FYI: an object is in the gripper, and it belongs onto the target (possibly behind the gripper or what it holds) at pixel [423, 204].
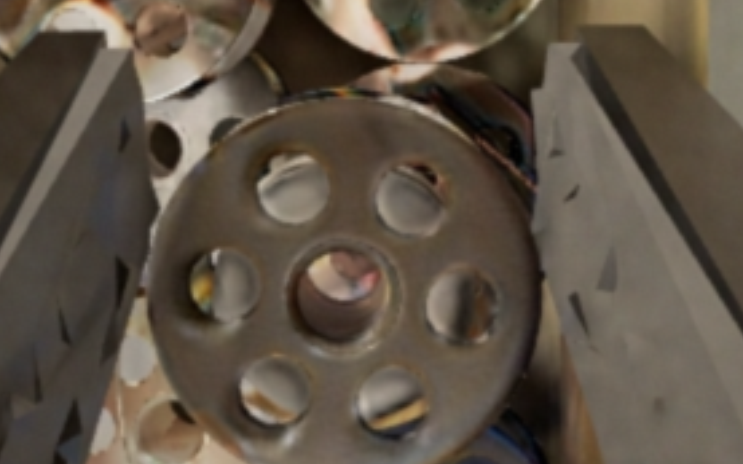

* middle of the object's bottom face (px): (345, 260)
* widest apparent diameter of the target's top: 286 px
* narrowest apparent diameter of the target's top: 279 px
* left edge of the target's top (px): (281, 202)
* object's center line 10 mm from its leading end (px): (343, 293)
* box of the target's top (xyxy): [283, 62, 567, 344]
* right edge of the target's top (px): (568, 206)
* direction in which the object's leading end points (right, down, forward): [0.02, -0.06, 1.00]
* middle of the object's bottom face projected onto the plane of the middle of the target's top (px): (360, 224)
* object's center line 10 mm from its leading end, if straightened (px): (334, 287)
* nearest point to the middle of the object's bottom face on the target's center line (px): (422, 236)

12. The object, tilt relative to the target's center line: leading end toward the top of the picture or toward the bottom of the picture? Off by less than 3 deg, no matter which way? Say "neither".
neither

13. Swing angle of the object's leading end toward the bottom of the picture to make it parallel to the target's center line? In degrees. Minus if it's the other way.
2

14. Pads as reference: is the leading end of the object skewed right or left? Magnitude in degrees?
right, 1 deg

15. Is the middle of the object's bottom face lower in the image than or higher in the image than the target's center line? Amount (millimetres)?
lower, 1.9 mm

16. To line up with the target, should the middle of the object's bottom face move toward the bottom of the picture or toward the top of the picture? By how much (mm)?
up, 1.9 mm
